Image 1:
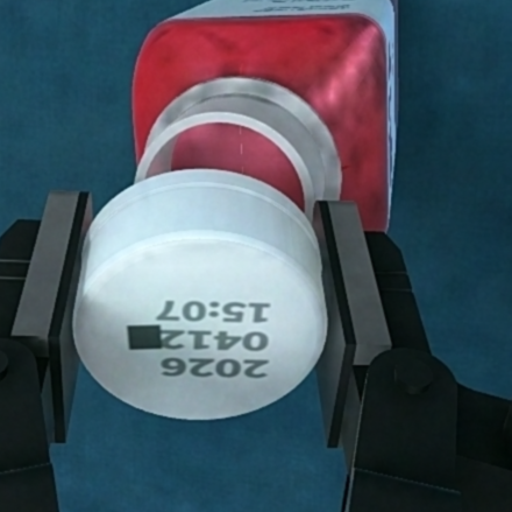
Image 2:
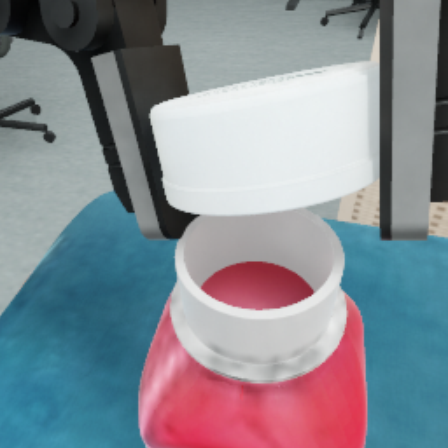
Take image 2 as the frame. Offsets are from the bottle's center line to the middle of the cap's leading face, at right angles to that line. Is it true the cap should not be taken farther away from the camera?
Yes
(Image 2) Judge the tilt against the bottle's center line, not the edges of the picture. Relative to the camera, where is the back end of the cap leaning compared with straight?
Away from the camera
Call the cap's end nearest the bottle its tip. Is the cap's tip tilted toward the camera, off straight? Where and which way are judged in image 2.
Yes.
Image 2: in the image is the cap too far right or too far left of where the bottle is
too far right
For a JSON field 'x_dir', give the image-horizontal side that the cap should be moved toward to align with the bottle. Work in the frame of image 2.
left
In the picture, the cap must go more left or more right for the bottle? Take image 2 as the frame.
More left
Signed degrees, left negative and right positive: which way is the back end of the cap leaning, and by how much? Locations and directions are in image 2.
-9°
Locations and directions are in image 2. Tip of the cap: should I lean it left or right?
Left.
